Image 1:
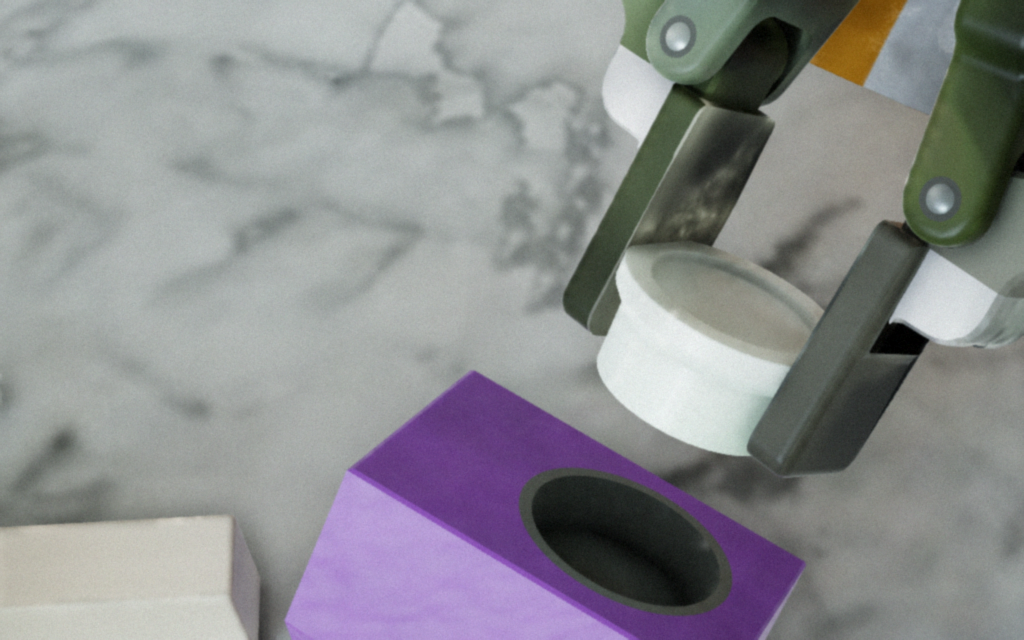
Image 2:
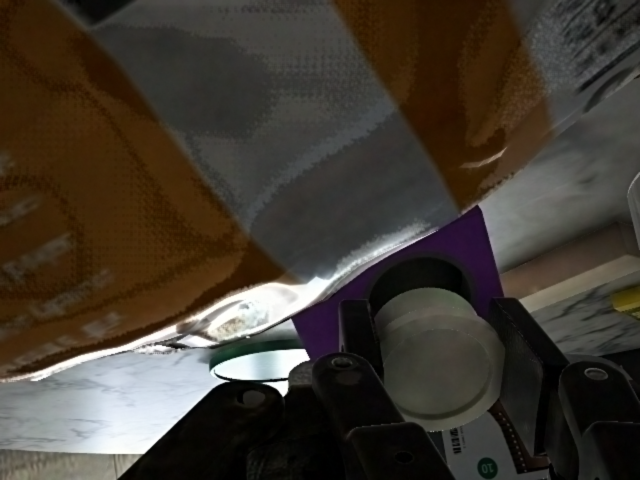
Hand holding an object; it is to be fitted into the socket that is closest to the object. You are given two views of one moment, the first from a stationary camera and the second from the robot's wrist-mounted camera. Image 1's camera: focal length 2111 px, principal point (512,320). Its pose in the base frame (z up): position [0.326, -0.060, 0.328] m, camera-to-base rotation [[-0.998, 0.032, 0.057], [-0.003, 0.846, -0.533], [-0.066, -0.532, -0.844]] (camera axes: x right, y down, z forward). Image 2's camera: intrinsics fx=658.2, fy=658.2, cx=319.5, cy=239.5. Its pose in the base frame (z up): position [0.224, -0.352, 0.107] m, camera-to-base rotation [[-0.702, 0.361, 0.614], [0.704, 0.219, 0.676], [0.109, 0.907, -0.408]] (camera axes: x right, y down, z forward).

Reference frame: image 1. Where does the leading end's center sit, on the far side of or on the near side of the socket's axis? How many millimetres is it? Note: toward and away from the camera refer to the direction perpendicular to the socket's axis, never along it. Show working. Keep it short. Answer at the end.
Image 1: leading end at (688,398), socket at (626,538)
Image 2: leading end at (424,335), socket at (419,301)
Let g be the gap along the axis, d the offset away from image 1's camera, and s the offset to the right in image 1
s ≈ -1.1 mm
In image 1 it looks 22.1 mm out along the axis: 0.86 g + 0.5 d = 22.1
In image 2 it looks 8.5 mm out along the axis: 0.57 g - 0.81 d - 0.1 s = 8.5
Solving: g = 22.5 mm, d = 5.5 mm
=> Far side, 5.5 mm
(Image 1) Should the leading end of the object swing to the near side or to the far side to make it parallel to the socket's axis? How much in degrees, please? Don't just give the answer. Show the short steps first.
If it were straight, the object would be seen about 64° from end-on
It's seen about 66° from end-on
Its tail end leans 66 - 64 = 2° to the far side, so its leading end points to the near side
=> Far side, 2 deg
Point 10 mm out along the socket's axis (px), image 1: (653,485)
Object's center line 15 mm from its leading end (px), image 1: (730,311)
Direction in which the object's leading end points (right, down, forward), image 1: [-0.37, 0.84, 0.41]
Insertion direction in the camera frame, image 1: [-0.36, 0.82, 0.44]
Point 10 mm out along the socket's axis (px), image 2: (426,321)
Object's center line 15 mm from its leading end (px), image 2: (435,371)
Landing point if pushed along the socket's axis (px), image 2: (409,289)
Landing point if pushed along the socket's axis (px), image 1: (628,519)
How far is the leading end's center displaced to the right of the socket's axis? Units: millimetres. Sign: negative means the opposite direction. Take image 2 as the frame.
-1.8
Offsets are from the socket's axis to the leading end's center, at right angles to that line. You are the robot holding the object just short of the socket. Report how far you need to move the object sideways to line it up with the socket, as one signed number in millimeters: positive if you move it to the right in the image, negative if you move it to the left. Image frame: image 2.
+1.8 mm
